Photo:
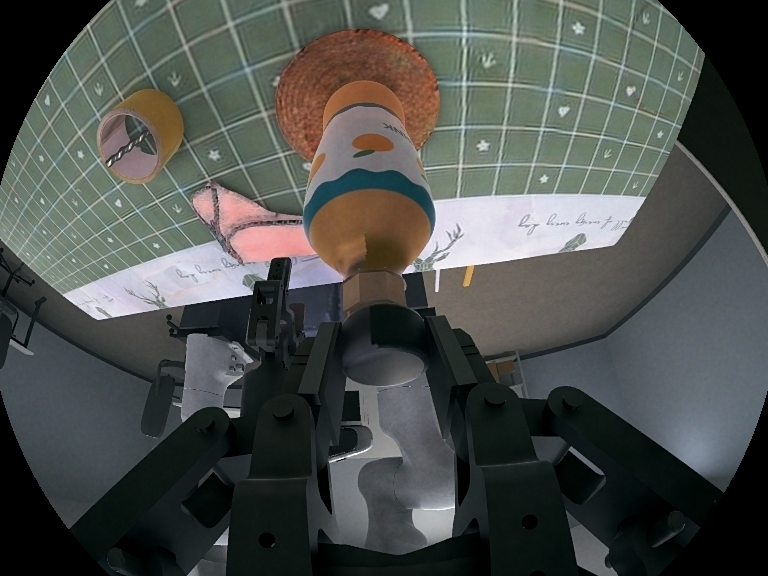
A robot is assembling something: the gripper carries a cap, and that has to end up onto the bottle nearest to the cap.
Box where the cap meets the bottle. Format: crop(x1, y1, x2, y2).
crop(310, 280, 460, 430)
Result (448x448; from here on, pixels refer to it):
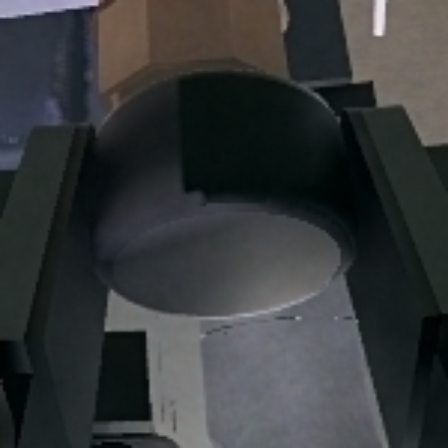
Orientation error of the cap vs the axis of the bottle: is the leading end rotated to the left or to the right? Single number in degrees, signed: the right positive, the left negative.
1
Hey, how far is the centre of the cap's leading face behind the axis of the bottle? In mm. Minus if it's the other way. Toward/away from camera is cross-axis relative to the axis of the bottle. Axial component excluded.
-0.2
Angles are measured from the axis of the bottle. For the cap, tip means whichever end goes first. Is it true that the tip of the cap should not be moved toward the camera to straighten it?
No
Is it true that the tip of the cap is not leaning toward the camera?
Yes
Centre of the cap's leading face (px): (217, 141)
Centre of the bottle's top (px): (194, 107)
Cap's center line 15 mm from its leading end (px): (225, 249)
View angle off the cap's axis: 53°
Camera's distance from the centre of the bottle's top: 10.2 cm
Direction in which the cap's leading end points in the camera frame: [-0.06, -0.71, 0.70]
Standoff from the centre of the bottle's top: 4.9 mm
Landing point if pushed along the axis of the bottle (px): (214, 105)
